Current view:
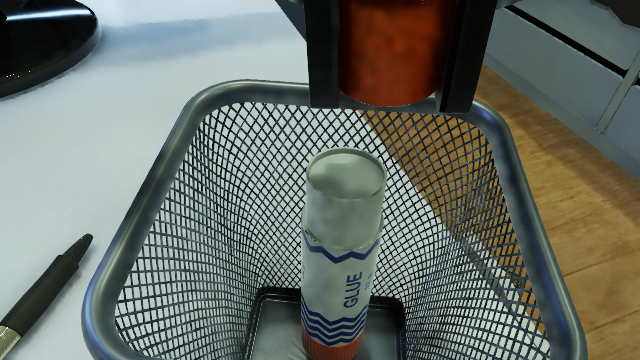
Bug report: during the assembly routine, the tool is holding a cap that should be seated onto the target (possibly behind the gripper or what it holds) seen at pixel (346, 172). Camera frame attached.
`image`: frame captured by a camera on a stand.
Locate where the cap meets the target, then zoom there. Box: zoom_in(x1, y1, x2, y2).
zoom_in(210, 0, 530, 320)
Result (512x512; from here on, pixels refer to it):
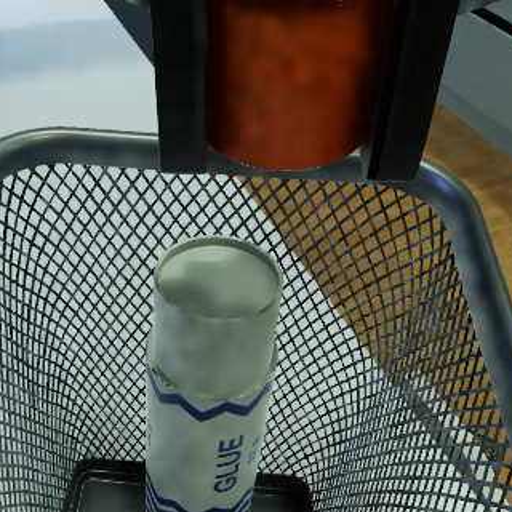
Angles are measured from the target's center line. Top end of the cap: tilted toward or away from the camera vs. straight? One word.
toward
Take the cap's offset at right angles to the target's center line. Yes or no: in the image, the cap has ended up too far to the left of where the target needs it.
No
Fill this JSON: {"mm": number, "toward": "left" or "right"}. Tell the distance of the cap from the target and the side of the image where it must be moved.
{"mm": 7.3, "toward": "left"}
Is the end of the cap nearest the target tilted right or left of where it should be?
right
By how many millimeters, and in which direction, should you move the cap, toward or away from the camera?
6.7 mm toward the camera
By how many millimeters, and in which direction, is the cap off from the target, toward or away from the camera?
6.7 mm away from the camera
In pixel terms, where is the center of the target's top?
[218, 275]
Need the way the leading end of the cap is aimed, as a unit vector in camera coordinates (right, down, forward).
[0.05, 0.67, 0.74]
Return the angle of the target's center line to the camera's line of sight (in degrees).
47.7
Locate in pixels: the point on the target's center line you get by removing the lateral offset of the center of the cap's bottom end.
[232, 135]
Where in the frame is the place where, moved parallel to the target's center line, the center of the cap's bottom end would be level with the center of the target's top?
[261, 256]
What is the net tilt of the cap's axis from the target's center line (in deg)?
6.3
